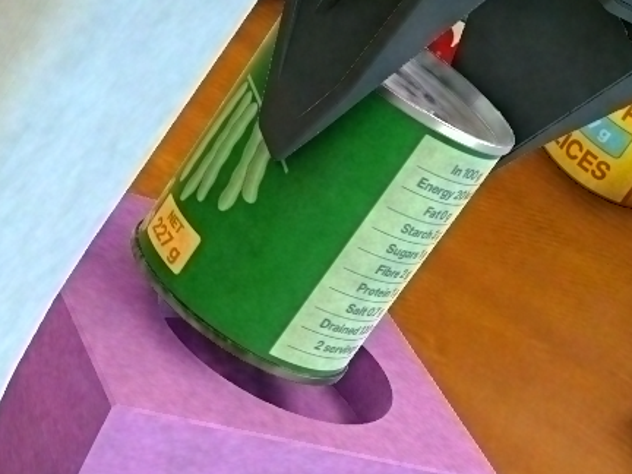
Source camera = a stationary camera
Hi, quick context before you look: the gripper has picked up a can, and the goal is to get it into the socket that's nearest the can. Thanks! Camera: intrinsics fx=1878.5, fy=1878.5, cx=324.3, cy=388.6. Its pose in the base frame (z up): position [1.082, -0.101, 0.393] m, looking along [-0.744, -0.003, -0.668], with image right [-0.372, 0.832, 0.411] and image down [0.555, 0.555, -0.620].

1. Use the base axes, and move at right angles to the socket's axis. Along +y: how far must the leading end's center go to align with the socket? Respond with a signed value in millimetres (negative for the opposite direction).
14
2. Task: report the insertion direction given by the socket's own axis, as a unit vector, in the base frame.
[0.30, 0.07, -0.95]
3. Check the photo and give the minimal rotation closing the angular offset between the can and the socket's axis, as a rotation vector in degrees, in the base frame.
[6, 4, 2]
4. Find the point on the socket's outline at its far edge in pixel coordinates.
[299, 299]
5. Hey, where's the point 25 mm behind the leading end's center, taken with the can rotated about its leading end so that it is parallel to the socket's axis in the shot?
[278, 226]
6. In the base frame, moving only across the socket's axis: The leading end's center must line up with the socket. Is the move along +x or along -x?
-x
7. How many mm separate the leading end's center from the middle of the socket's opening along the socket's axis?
6 mm
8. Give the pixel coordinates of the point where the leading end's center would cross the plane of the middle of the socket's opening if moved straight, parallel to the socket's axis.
[229, 320]
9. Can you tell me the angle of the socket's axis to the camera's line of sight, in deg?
66
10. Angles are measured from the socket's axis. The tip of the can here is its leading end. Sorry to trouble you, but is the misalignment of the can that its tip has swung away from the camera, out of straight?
No
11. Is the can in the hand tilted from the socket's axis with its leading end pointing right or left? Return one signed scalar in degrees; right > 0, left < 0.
-7
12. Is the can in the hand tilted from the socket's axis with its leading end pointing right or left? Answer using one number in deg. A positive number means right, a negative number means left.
-7
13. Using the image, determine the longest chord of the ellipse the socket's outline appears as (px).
260
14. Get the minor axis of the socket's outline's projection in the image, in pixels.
105
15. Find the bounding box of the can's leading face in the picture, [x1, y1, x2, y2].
[129, 223, 342, 386]
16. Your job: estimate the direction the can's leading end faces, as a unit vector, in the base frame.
[0.36, -0.05, -0.93]
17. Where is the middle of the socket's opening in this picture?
[277, 344]
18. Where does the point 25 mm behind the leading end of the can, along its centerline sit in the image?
[289, 230]
